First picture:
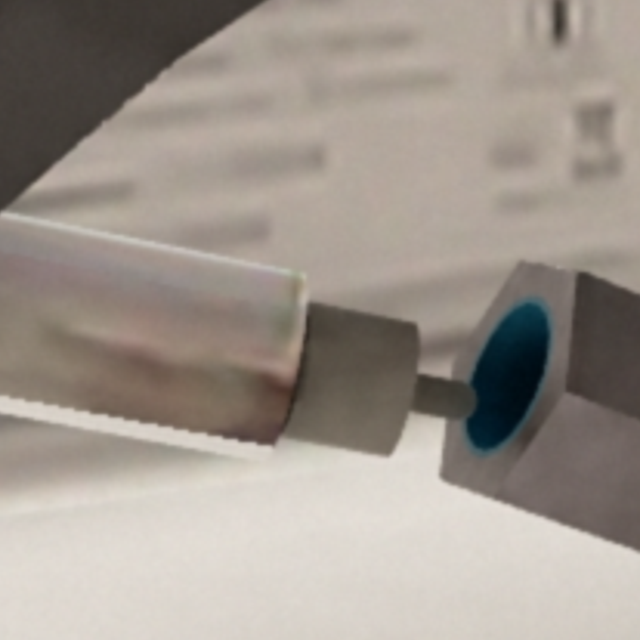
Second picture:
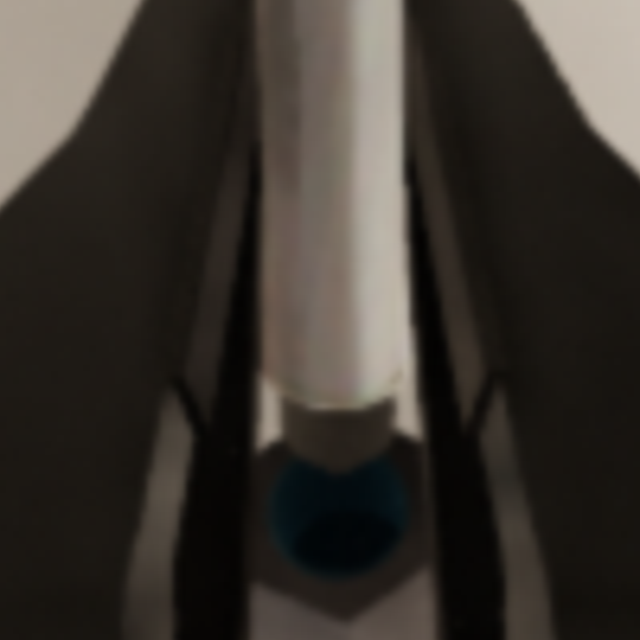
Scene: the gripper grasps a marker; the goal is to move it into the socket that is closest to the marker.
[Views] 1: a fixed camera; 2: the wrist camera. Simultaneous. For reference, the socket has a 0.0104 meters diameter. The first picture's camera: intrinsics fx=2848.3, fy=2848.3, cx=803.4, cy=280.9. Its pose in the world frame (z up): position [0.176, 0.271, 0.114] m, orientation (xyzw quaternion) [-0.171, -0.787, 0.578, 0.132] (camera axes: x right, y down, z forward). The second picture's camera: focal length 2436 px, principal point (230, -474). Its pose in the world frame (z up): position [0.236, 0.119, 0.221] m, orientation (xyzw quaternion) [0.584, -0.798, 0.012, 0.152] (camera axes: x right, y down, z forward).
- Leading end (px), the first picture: (476, 404)
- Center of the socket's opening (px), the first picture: (506, 376)
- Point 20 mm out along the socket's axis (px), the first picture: (241, 274)
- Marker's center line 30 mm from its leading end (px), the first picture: (28, 316)
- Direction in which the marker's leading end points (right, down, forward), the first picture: [0.92, 0.20, 0.33]
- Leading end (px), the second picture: (338, 469)
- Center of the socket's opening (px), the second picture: (338, 509)
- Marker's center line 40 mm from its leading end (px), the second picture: (330, 76)
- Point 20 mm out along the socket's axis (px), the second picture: (313, 377)
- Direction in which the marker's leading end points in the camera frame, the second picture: [0.04, 0.89, 0.45]
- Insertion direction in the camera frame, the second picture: [0.12, 0.75, 0.65]
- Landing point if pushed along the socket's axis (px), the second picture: (339, 472)
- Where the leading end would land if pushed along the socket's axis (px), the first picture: (483, 407)

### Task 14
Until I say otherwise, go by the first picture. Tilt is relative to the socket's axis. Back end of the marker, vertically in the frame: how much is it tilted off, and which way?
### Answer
9°, down

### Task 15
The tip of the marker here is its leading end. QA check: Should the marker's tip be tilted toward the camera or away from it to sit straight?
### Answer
The tip should be tilted 11° away from the camera.

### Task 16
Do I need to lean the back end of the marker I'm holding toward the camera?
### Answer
Yes.

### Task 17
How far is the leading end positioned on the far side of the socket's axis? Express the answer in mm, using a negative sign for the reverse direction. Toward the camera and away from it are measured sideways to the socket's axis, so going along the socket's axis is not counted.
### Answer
1.7

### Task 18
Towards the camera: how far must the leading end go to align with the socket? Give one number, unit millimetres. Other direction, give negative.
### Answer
1.7
